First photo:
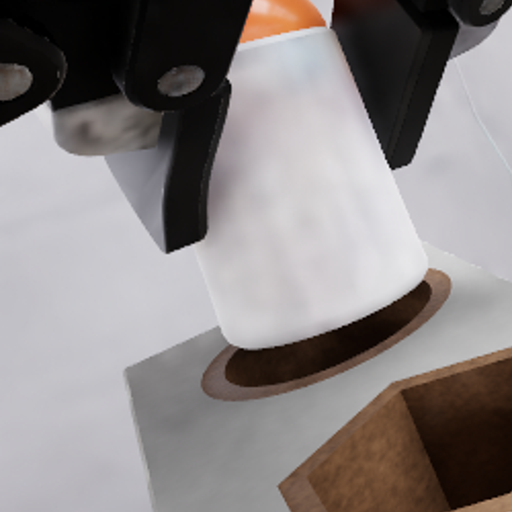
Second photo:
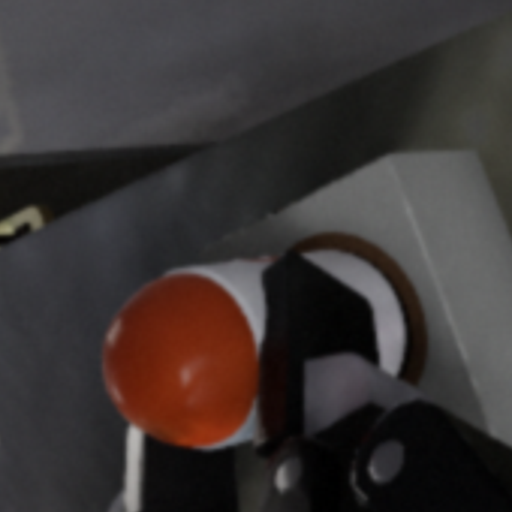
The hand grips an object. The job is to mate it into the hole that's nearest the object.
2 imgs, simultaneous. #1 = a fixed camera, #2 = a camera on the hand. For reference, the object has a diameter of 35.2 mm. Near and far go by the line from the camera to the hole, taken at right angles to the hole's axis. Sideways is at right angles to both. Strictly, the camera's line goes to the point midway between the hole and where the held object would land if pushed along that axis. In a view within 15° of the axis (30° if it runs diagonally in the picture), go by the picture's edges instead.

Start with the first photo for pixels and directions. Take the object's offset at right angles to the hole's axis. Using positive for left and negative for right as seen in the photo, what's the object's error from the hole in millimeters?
-2 mm

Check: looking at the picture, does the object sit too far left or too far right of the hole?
Too far right

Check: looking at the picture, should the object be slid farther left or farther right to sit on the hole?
Farther left

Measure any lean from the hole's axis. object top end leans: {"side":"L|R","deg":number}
{"side":"R","deg":2.3}

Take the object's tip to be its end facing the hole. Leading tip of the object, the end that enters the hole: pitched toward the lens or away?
Toward the lens
